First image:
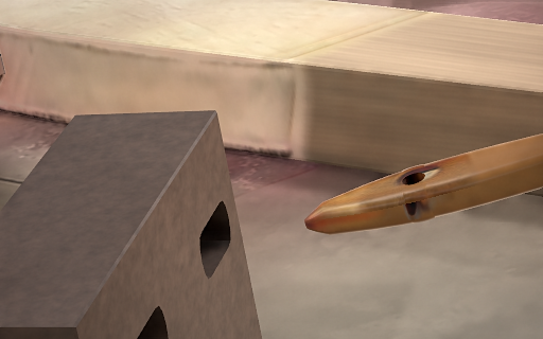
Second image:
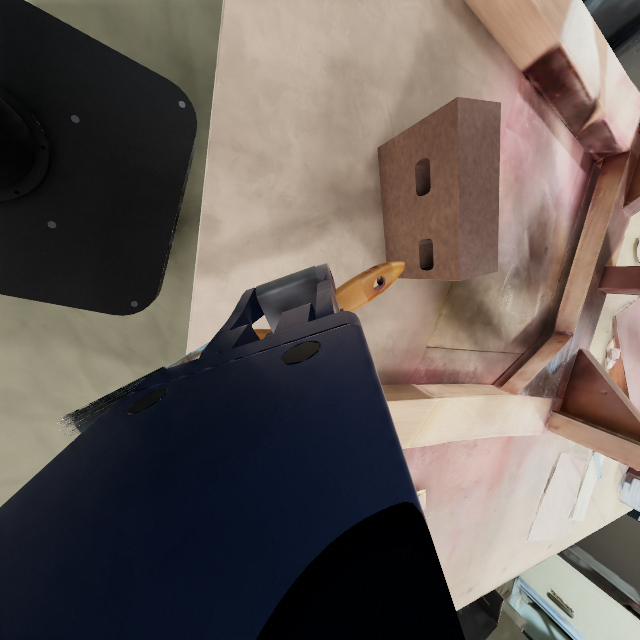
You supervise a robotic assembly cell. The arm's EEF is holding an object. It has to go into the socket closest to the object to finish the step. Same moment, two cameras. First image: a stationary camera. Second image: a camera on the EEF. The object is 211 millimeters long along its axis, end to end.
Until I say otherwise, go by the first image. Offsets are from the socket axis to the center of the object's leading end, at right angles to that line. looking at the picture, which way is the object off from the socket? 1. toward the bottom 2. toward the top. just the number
2
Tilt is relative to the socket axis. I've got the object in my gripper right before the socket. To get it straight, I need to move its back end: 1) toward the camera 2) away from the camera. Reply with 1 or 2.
1
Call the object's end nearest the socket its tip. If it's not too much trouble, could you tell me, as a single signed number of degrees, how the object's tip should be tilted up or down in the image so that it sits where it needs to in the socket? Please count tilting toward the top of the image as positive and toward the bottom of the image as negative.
+14°
